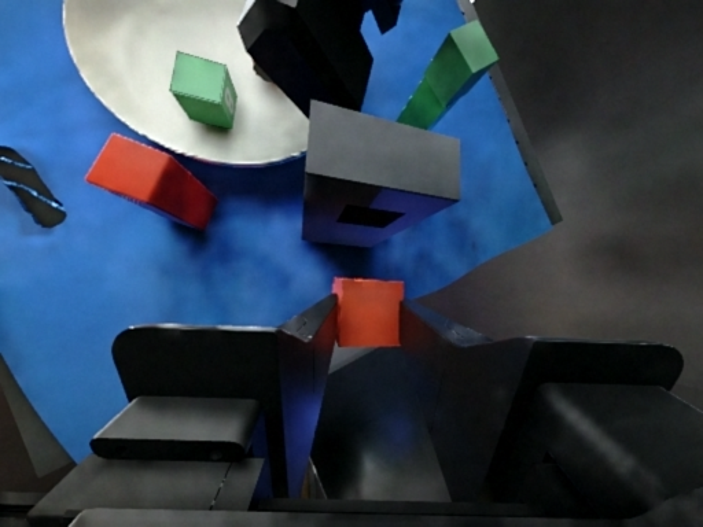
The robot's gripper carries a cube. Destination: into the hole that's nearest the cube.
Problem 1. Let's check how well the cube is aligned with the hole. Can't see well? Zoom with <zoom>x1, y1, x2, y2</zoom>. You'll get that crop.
<zoom>270, 180, 510, 420</zoom>
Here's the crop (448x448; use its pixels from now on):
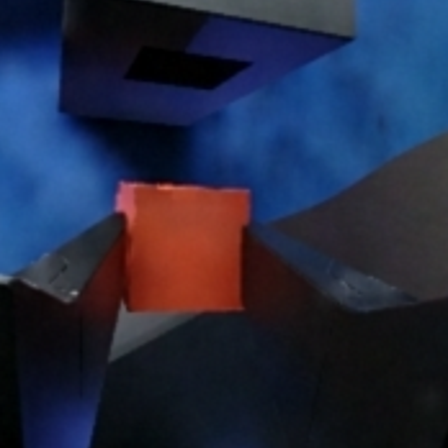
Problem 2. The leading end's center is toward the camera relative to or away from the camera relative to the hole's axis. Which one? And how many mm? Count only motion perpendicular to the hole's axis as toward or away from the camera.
Hard to tell from this view: somewhere between 2 mm toward and 8 mm away. I'd look again from closer, or from another side.
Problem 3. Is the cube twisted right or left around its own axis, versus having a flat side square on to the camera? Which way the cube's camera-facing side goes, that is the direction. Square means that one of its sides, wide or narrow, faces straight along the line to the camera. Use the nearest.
Right
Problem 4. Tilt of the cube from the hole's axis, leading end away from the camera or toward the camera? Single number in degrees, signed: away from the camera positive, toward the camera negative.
-3
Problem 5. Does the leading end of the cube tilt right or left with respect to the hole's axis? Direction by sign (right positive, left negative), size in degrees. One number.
1
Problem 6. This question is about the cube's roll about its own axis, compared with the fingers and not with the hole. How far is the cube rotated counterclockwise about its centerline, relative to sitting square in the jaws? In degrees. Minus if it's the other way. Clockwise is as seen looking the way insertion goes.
-12
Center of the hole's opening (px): [182, 71]
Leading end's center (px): [178, 186]
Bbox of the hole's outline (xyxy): [122, 45, 254, 90]
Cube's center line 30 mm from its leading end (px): [172, 293]
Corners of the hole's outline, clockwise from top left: [142, 45], [254, 62], [212, 90], [122, 79]
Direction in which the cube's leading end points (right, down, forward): [0.06, -1.00, 0.06]
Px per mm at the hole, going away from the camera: 1.1
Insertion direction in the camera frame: [0.05, -0.99, 0.11]
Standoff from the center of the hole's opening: 34 mm
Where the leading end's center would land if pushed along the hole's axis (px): [183, 71]
